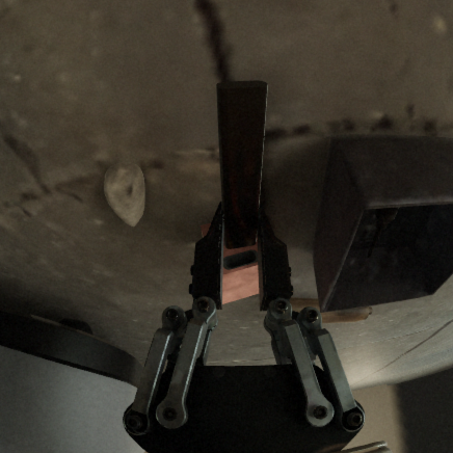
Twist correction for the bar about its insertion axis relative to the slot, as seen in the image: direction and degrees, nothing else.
counterclockwise 6.2°

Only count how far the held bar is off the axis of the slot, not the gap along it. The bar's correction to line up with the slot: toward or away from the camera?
Toward

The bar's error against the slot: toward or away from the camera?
Away

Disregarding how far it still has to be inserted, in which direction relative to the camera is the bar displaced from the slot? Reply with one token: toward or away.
away

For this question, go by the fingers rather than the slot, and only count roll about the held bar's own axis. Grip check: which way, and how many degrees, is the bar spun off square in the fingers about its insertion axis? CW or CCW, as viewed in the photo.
CCW 11.4°
